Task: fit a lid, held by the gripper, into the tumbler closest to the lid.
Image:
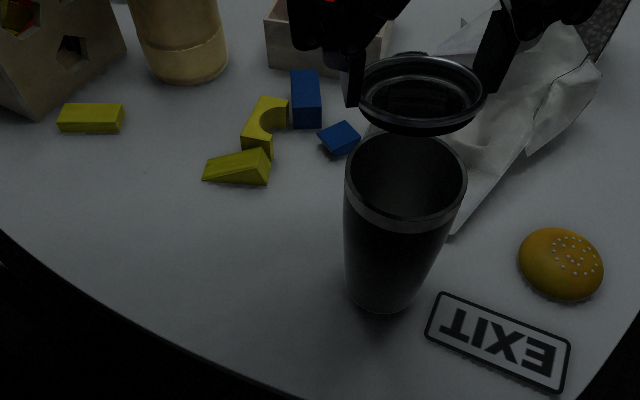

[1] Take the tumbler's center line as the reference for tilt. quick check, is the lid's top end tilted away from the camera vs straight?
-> yes
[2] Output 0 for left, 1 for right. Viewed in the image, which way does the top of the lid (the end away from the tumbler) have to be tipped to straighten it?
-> 1
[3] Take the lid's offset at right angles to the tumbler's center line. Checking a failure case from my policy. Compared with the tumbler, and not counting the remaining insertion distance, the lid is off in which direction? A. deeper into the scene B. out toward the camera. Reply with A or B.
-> A
